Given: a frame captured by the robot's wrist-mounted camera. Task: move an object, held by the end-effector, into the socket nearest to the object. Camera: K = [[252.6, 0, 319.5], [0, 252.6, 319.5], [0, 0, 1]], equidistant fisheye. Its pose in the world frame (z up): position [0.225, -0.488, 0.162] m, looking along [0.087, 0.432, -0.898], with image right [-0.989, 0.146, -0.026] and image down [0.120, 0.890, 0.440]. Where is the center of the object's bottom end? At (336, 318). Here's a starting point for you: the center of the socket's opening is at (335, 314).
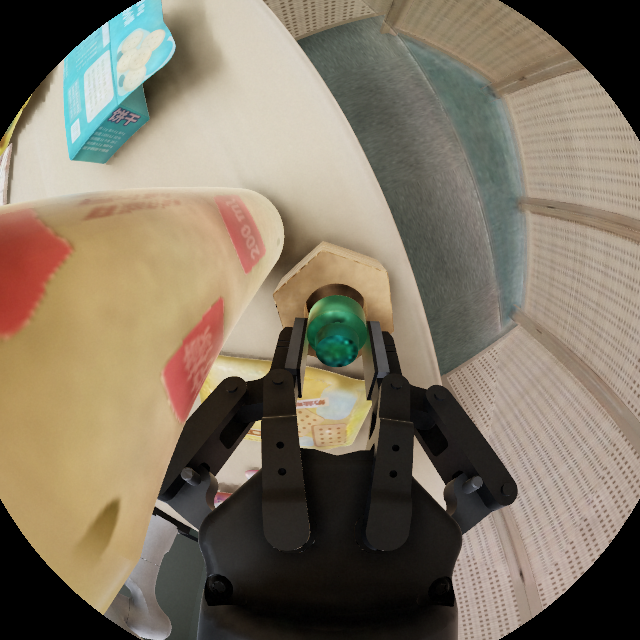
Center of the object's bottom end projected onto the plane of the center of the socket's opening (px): (336, 317)
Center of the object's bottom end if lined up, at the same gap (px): (336, 315)
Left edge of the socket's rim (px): (304, 316)
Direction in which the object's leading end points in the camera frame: [0.06, -0.56, 0.83]
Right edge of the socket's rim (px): (367, 311)
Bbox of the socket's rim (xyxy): [303, 283, 367, 341]

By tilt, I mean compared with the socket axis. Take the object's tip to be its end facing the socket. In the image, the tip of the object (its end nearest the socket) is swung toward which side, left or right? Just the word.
right
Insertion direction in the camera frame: [0.03, -0.44, 0.90]

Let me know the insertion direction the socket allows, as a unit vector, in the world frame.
[0.00, 0.00, -1.00]
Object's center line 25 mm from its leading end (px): (336, 347)
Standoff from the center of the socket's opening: 2.4 mm

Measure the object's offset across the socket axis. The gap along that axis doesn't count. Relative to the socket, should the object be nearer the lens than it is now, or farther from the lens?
Nearer

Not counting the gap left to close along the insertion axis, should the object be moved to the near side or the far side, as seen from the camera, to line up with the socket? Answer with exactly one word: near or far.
near
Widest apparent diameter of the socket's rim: 64 px
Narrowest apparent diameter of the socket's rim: 58 px

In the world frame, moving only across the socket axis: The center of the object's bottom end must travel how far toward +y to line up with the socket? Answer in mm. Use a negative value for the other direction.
-1.9
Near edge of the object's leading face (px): (334, 294)

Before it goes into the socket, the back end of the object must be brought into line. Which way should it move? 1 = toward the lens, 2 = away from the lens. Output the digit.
1
